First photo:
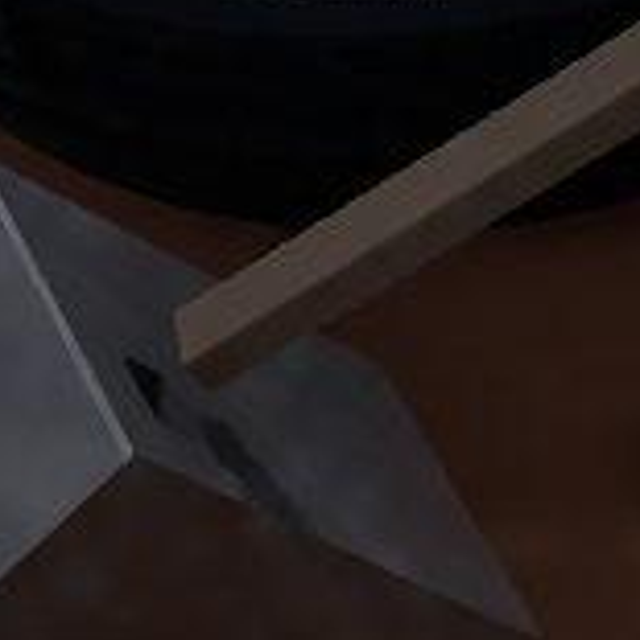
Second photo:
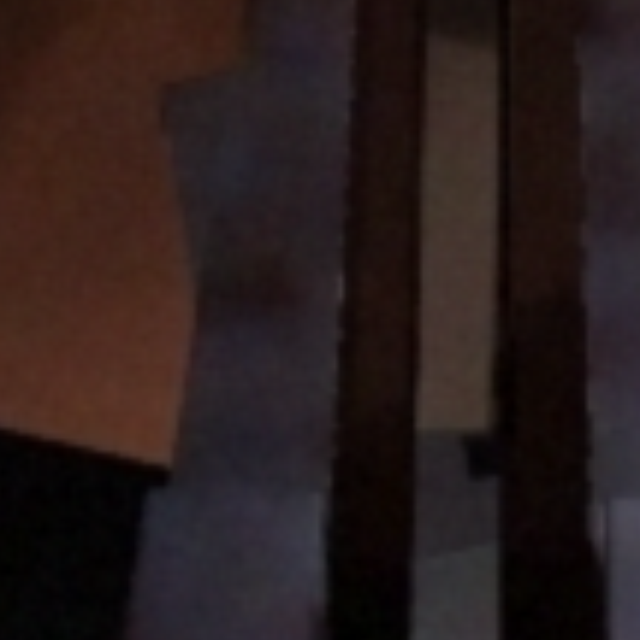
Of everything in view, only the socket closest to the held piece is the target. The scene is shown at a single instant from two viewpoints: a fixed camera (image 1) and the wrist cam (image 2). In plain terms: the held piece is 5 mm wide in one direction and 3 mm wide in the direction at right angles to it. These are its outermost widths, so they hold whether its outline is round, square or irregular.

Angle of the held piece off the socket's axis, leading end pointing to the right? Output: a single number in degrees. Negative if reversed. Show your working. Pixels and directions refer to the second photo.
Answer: Leading end at [453, 411]
30 mm back along its center line: [461, 112]
If it were straight, that would be at [380, 170]
The difference has a component of 94.1 px to the right
At about 18.21 px/mm, that's 94.1 / 18.21 = 5.2 mm
Its rear end leans asin(5.2 / 30) = 10° that way, so its leading end points to the left
Final answer: -10
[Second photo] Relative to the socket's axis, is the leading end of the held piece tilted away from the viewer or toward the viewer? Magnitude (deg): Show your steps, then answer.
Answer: Leading end at [453, 411]
30 mm back along its center line: [461, 112]
If it were straight, that would be at [380, 170]
The difference has a component of 39.1 px away from the viewer
At about 15.12 px/mm, that's 39.1 / 15.12 = 2.6 mm
Its rear end leans asin(2.6 / 30) = 5° that way, so its leading end points toward the viewer
Final answer: 5° toward
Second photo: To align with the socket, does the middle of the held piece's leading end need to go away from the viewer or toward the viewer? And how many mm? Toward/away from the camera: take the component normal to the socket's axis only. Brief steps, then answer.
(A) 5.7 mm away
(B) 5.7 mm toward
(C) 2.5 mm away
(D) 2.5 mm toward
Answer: The second photo: leading end at [453, 411], socket at [506, 446]
The first photo: leading end at [193, 352], socket at [160, 398]
Let g be the gap along the axis, d the offset away from the second photo's camera, and s the offset to the right in the second photo
s ≈ -2.7 mm
In the second photo it looks 3.1 mm out along the axis: 0.44 g + 0.9 d + 0.02 s = 3.1
In the first photo it looks 3.2 mm out along the axis: 0.95 g + 0.26 d - 0.2 s = 3.2
Solving: g = 2.1 mm, d = 2.5 mm
Final answer: D
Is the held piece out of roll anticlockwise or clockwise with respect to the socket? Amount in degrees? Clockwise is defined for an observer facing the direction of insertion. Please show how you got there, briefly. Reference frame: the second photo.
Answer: Across its leading end, its midline runs from [414, 409] to [491, 412]
Matched to the socket, that would run from [415, 417] to [491, 405]
So it's rolled about 13° clockwise
Final answer: 13° clockwise
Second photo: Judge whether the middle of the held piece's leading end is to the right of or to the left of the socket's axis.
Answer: Left
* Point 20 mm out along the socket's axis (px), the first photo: [408, 165]
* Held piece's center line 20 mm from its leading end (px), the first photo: [478, 176]
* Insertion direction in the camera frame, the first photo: [-0.68, 0.67, 0.29]
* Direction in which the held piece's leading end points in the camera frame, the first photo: [-0.79, 0.51, 0.34]
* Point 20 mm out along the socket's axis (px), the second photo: [466, 300]
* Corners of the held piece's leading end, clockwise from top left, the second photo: [415, 390], [492, 393], [491, 431], [413, 429]
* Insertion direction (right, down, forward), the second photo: [0.13, 0.49, 0.86]
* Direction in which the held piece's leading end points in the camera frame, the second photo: [-0.01, 0.60, 0.80]
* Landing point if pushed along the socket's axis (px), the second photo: [457, 425]
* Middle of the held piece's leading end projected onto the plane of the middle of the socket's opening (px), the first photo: [167, 377]
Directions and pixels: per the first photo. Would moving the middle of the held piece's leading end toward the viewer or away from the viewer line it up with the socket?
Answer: Toward
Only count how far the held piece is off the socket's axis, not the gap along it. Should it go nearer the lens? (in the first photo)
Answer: Yes
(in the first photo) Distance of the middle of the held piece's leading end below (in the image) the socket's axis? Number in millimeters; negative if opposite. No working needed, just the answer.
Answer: -0.6
